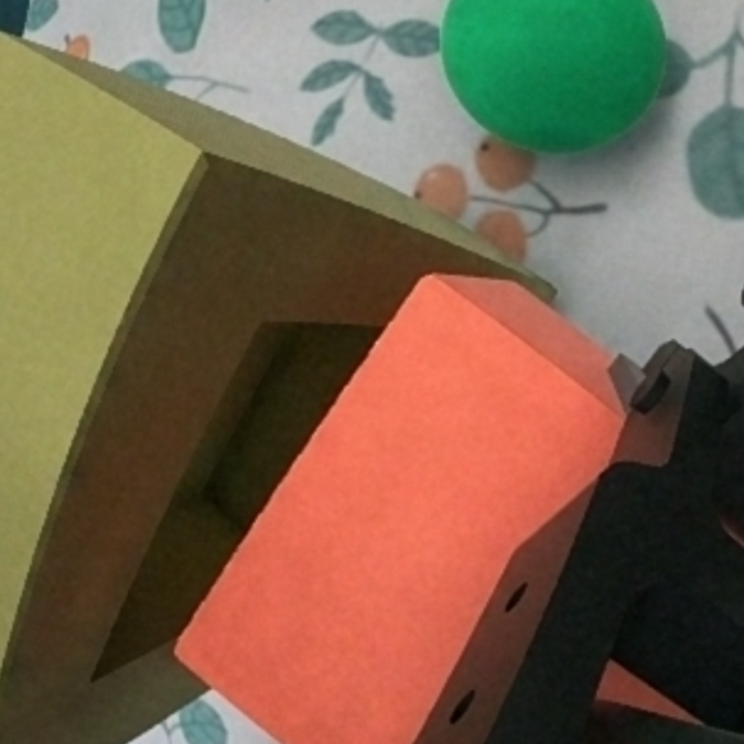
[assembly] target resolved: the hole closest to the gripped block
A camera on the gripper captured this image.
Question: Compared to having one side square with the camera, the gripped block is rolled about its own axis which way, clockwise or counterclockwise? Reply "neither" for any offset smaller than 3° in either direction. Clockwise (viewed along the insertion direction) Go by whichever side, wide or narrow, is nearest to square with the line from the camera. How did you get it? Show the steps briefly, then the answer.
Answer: Across its leading end, its midline runs from [265, 574] to [481, 274]
Square to the camera, that would run from [237, 592] to [486, 288]
So it's rolled about 23° counterclockwise
Answer: counterclockwise
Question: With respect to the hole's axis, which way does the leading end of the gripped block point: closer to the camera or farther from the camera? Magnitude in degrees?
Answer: closer, 8°
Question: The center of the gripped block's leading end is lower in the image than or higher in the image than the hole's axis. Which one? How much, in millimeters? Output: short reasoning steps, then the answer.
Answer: Leading end at [361, 440], hole at [281, 492]
Gap along the axis ≈ 6.5 mm
Pushed straight in, it lands at [334, 417]
Its miss has a component of 91.2 px up in the image
Scale that way ≈ 5.55 px/mm
Offset = 91.2 / 5.55 = 16.4 mm
Answer: higher, 16.4 mm
